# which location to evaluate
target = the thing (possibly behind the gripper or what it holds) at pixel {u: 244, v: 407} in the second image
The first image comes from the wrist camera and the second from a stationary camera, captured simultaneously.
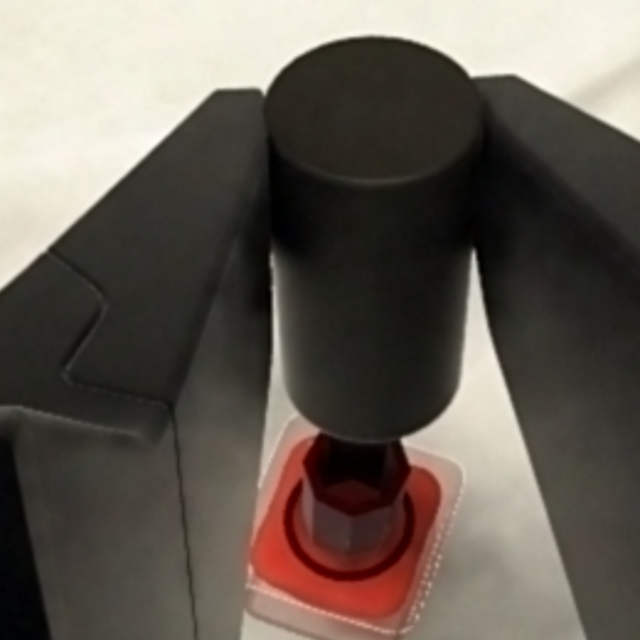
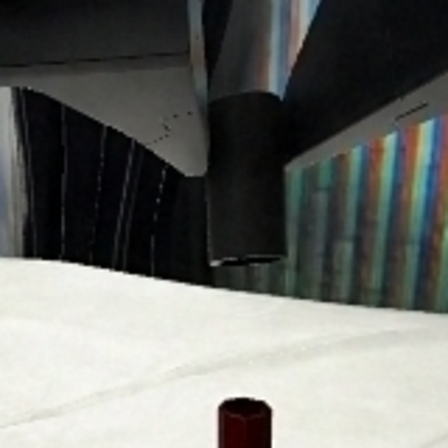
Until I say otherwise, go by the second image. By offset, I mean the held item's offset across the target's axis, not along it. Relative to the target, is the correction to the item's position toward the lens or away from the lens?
Toward the lens
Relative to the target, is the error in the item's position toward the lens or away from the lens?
Away from the lens
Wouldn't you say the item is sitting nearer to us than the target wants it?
No
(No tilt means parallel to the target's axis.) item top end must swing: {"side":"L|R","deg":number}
{"side":"R","deg":3}
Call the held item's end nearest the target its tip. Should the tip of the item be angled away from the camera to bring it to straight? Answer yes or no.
yes
